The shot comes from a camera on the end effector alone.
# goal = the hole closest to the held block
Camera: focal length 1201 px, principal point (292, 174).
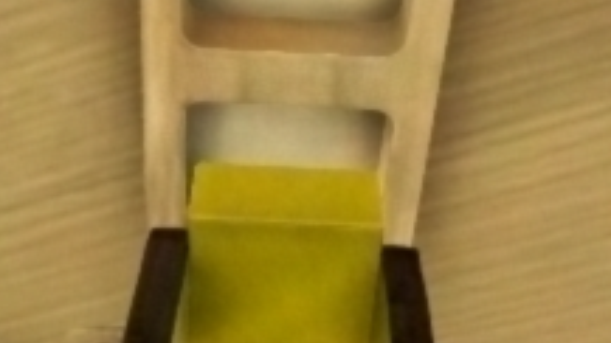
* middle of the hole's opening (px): (283, 186)
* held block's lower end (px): (283, 235)
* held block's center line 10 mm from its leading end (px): (282, 270)
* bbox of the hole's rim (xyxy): [180, 100, 396, 263]
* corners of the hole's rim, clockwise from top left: (181, 100), (396, 111), (373, 263), (180, 255)
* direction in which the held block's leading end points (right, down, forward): [0.01, -0.57, 0.82]
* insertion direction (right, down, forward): [-0.01, -0.64, 0.77]
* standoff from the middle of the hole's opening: 19.5 mm
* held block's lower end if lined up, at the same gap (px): (283, 256)
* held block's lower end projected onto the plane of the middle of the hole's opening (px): (283, 166)
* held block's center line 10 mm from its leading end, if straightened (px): (283, 274)

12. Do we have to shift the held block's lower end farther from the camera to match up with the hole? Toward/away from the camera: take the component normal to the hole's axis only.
yes

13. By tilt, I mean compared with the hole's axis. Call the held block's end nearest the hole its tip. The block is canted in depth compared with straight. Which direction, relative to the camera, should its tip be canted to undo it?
Toward the camera

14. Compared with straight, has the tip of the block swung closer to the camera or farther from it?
farther
